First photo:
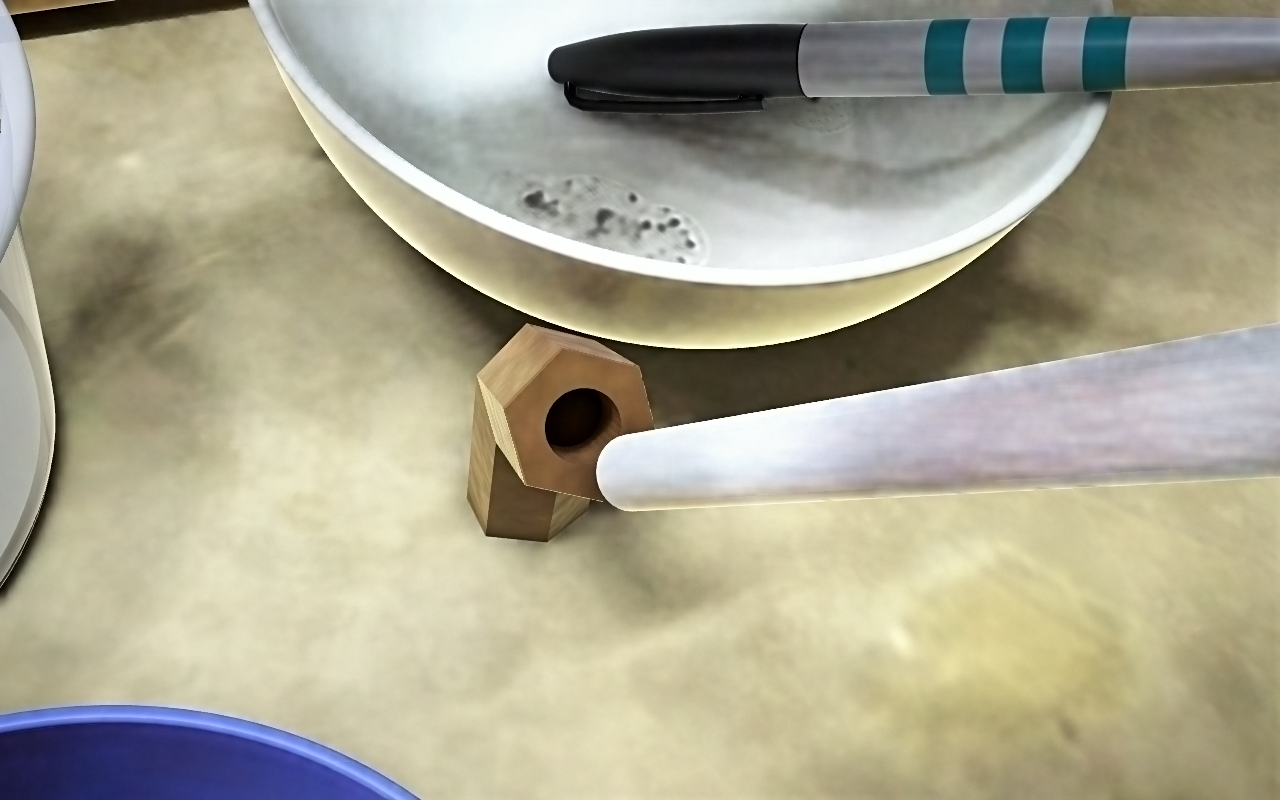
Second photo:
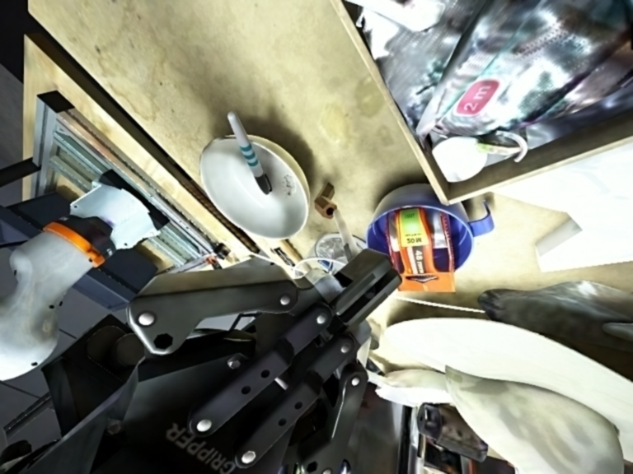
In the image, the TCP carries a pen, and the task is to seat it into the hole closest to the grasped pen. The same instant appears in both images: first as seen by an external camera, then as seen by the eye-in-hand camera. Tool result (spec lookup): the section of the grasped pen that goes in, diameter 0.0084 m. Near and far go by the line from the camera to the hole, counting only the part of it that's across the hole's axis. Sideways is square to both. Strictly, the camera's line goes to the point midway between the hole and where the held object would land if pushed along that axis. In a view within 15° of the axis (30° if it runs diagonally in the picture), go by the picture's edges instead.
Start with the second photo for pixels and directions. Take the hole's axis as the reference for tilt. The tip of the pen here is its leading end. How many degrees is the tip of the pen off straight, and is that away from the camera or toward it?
18°, away from the camera

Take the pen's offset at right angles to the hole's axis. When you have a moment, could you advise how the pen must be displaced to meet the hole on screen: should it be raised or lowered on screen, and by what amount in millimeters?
Lowered, 3.4 mm
